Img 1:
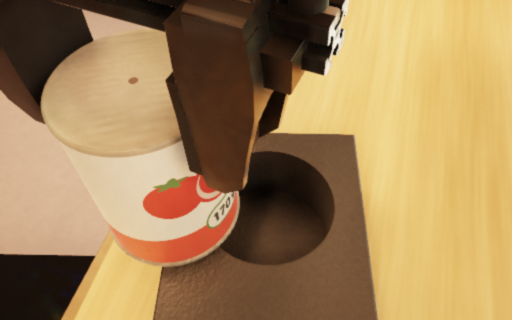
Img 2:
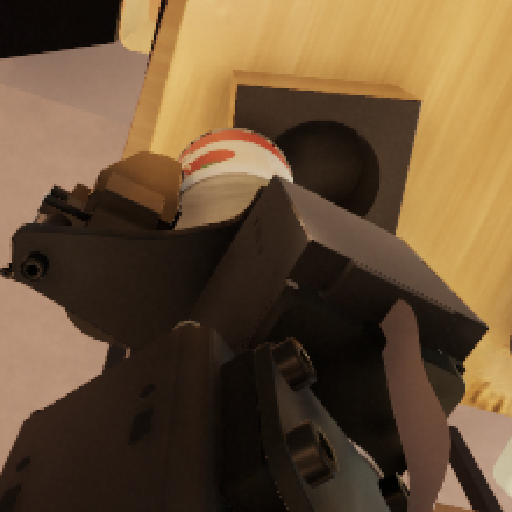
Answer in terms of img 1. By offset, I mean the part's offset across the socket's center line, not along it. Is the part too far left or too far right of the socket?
left
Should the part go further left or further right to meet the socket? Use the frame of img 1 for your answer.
right
